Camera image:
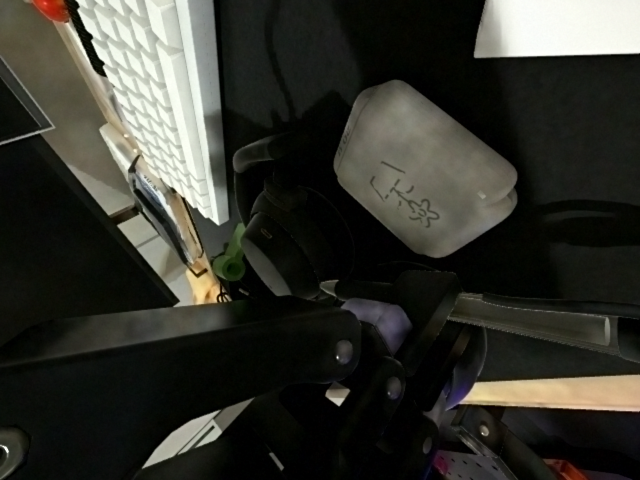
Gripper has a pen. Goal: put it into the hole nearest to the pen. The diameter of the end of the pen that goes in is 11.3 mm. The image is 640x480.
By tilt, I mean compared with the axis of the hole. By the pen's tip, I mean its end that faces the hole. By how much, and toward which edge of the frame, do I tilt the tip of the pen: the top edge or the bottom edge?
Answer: 3° toward the top edge

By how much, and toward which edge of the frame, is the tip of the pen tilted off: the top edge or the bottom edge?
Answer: 3° toward the bottom edge

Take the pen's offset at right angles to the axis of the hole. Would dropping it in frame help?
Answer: Yes

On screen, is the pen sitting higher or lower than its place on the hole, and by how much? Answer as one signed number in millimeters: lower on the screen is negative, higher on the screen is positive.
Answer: +6.5 mm
